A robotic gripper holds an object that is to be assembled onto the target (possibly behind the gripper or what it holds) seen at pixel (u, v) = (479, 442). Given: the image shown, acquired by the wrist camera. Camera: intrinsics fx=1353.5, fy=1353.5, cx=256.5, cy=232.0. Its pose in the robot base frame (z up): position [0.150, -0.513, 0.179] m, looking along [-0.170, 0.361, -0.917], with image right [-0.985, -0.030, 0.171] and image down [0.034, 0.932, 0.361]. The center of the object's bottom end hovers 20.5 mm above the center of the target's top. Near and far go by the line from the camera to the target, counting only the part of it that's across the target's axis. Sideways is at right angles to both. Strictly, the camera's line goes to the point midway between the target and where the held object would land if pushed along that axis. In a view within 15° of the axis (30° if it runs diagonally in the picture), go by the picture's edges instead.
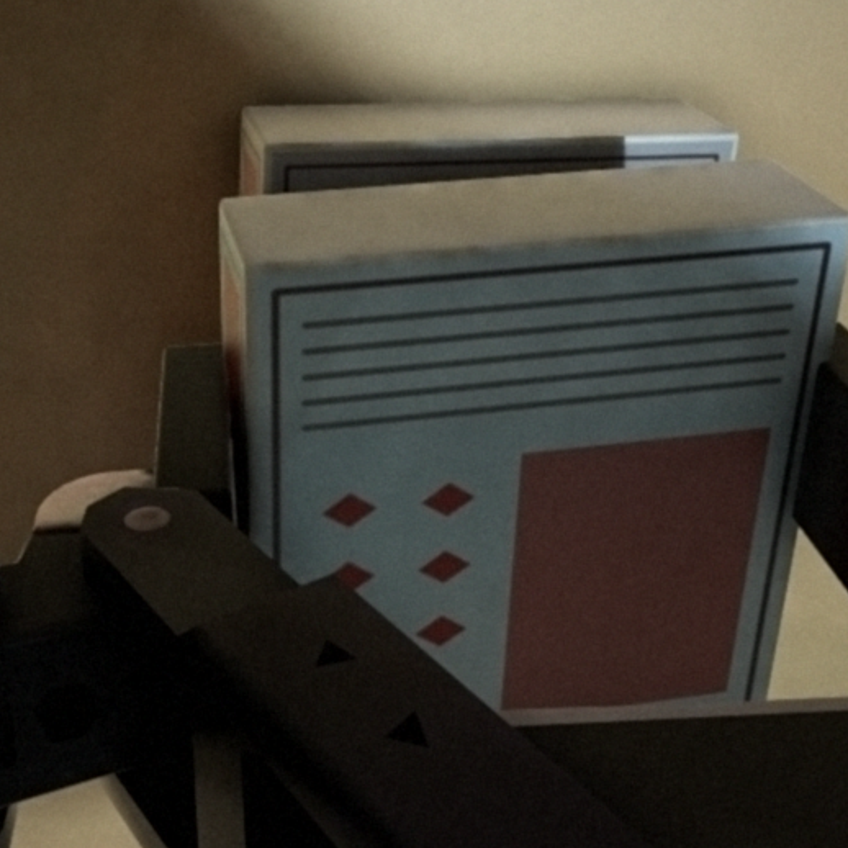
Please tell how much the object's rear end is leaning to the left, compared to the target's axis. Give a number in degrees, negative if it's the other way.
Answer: 1

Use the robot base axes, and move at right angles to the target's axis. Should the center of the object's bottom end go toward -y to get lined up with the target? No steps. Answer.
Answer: no

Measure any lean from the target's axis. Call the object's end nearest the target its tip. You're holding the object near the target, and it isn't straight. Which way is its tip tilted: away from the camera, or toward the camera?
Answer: toward

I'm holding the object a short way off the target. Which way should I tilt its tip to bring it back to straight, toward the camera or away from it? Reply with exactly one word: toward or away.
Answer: away

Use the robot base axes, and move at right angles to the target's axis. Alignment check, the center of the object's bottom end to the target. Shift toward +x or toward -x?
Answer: -x

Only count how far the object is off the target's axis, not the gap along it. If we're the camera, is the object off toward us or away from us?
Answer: toward us

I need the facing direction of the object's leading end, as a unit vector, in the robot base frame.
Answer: [0.00, -0.04, -1.00]

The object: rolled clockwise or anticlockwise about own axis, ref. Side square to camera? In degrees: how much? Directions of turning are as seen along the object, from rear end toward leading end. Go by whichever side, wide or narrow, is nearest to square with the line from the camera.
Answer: clockwise, 27°

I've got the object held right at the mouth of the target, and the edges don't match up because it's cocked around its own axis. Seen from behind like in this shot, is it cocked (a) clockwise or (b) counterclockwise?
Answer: b

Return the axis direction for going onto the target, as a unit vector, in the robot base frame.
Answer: [0.00, 0.00, -1.00]

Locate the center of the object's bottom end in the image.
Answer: (480, 506)

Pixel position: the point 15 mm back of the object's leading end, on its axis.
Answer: (521, 581)

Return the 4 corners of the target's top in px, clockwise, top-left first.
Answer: (262, 142), (745, 130), (653, 680), (243, 720)

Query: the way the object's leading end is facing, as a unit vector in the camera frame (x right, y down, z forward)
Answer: [-0.17, -0.40, 0.90]

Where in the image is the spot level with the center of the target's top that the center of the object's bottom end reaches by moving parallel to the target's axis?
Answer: (433, 426)

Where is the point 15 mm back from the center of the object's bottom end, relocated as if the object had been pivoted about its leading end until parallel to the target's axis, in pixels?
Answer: (522, 576)
